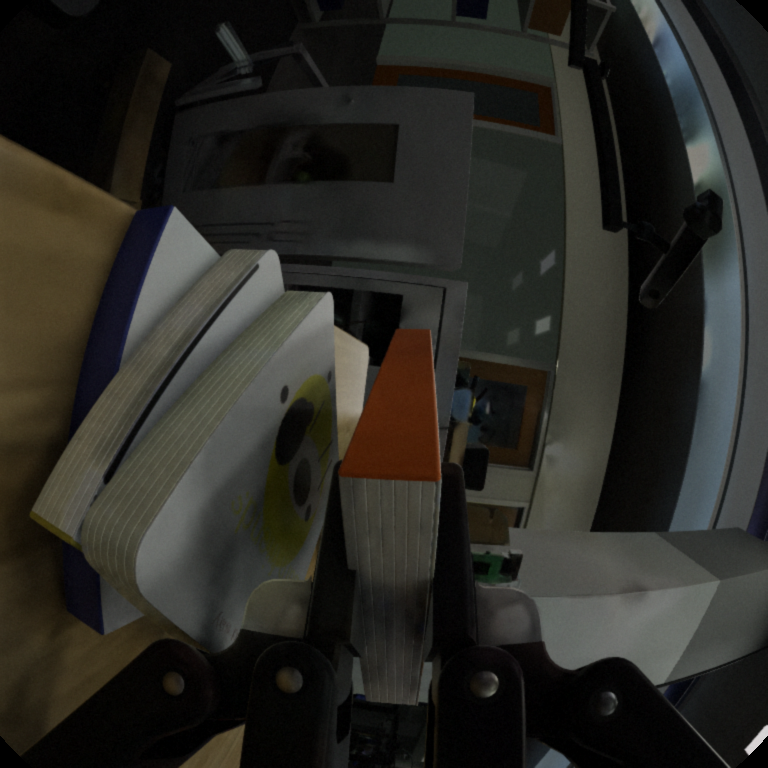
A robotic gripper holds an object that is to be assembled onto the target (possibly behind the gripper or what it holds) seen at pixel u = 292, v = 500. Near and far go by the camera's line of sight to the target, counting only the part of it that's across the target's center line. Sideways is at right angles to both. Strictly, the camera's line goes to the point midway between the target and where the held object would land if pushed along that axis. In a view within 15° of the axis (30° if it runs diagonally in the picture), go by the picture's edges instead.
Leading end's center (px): (381, 502)
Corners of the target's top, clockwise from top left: (333, 284), (340, 473), (271, 690), (119, 589)
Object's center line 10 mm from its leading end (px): (413, 503)
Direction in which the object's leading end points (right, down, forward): [-0.99, -0.01, 0.11]
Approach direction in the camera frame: [-0.99, -0.13, 0.10]
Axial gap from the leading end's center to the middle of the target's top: 24 mm
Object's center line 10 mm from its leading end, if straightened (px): (413, 507)
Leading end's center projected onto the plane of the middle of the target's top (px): (307, 489)
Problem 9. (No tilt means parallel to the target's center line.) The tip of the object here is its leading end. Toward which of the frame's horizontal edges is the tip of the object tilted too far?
Toward the bottom edge
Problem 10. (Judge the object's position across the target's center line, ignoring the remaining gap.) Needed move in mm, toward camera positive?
14 mm
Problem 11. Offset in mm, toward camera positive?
-14 mm
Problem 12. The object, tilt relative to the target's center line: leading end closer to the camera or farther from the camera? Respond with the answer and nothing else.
Farther
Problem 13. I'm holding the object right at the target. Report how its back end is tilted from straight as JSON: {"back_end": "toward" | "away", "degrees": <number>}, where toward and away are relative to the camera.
{"back_end": "toward", "degrees": 2.8}
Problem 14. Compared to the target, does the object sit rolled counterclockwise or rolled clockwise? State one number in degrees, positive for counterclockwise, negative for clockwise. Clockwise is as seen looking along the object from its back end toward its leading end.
-15.0
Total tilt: 6.5 degrees
